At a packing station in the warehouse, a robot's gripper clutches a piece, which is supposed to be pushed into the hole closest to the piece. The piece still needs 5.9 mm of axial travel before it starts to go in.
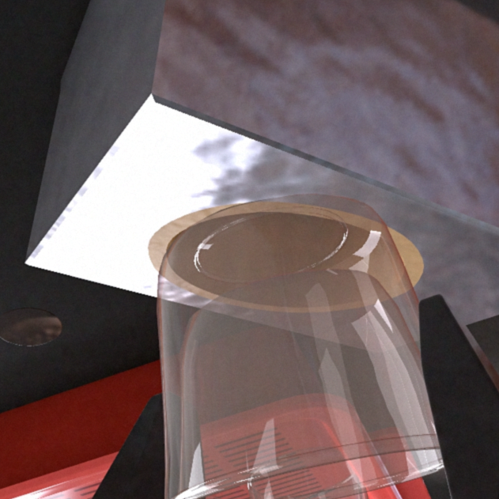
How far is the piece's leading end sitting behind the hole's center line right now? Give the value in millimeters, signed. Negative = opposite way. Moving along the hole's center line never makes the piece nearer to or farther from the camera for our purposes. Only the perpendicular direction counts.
-25
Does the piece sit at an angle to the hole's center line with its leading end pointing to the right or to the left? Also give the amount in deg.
14° left
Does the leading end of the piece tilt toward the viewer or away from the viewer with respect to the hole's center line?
away
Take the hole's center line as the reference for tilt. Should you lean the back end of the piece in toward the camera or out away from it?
away
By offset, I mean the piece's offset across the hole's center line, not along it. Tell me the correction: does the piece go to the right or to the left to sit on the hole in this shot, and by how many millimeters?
To the right, 3 millimeters
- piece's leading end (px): (273, 244)
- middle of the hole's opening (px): (284, 267)
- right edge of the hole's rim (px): (404, 275)
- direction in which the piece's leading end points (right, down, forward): [-0.17, -0.91, 0.38]
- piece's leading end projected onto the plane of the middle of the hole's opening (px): (275, 218)
